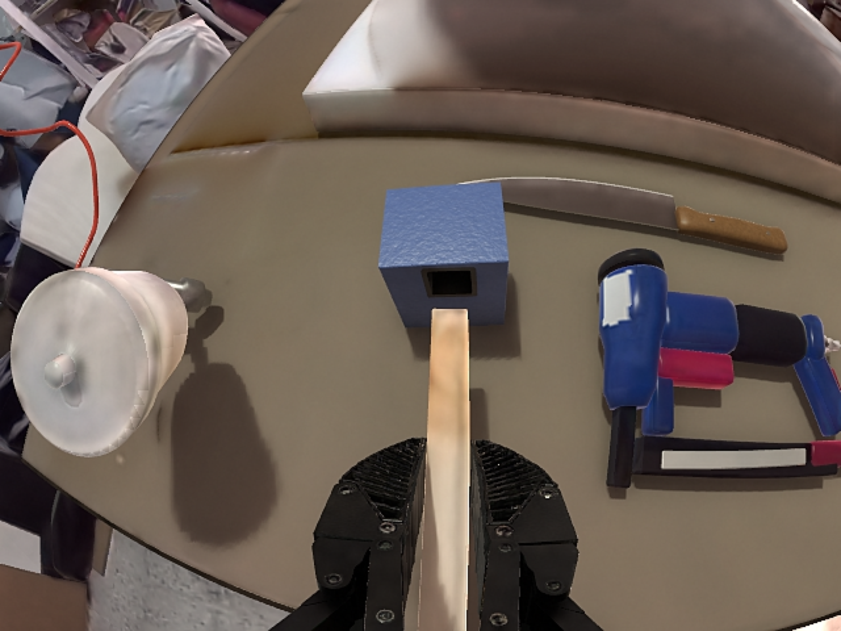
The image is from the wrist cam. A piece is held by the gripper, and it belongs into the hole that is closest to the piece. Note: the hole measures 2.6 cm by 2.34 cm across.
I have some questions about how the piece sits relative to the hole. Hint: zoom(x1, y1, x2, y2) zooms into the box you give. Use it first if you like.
zoom(330, 170, 610, 450)
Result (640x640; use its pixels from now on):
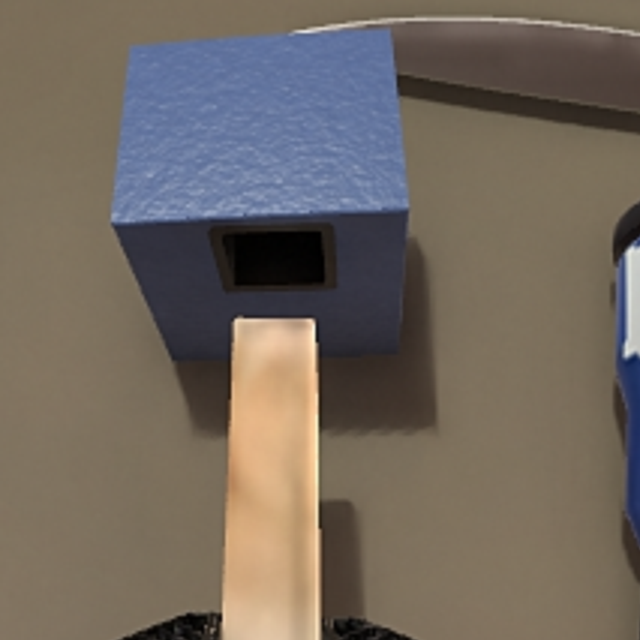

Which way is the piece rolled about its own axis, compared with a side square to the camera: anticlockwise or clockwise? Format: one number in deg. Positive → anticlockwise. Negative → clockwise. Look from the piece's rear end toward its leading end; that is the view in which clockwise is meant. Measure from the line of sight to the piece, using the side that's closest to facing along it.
+2.1

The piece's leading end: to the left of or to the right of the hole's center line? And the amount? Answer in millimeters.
0 mm

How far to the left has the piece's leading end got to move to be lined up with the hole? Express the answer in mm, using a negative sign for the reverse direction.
0

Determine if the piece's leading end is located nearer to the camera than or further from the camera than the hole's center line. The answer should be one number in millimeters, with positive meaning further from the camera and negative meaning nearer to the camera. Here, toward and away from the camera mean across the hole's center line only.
-6

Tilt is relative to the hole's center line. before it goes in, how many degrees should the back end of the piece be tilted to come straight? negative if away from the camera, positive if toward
-8.1°

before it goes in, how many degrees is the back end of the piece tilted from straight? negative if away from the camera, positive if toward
+8.1°

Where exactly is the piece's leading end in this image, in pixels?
[275, 340]

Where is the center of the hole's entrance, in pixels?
[275, 259]

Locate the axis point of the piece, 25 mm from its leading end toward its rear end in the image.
[274, 440]

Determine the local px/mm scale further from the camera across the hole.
2.1

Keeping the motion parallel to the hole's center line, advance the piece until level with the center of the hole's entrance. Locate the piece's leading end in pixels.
[275, 246]

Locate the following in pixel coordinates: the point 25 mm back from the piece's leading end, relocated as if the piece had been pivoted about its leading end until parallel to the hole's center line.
[275, 447]

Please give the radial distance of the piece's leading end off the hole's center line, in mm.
6
